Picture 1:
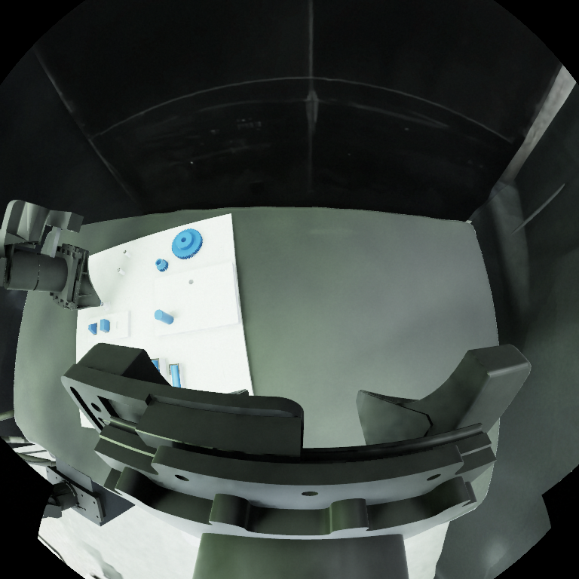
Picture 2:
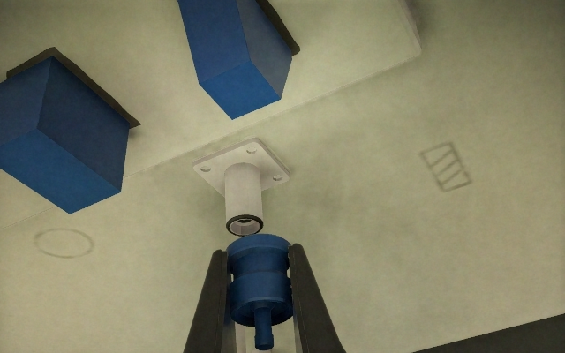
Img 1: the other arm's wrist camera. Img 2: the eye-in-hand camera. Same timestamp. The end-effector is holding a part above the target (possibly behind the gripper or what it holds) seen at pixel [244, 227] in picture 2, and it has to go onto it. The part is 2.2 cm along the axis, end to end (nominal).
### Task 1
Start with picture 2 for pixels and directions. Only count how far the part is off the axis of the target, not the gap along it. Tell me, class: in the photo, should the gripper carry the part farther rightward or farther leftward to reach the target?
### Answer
It should carry it farther leftward.
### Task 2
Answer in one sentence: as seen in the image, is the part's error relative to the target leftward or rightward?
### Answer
Its error is rightward.
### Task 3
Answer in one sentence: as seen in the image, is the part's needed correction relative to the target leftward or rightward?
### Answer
Its needed correction is leftward.
